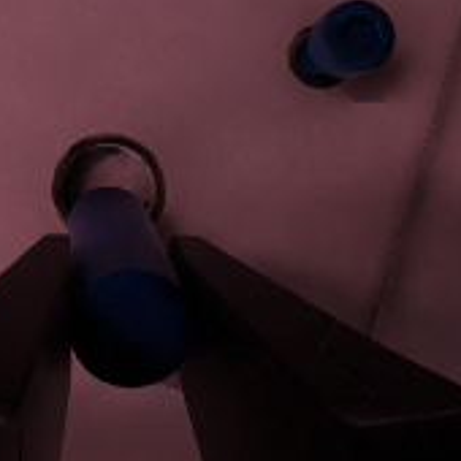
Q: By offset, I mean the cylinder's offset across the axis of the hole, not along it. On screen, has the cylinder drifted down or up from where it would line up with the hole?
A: Down

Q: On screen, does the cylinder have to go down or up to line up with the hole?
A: Up

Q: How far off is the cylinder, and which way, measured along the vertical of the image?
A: 6.7 mm toward the bottom

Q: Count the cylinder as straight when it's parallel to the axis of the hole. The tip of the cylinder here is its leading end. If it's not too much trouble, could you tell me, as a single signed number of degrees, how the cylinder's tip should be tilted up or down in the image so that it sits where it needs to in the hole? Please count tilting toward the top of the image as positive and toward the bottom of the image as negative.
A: -13°

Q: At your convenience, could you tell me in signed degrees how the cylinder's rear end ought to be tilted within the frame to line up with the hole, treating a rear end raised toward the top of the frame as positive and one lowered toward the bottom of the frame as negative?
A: +13°
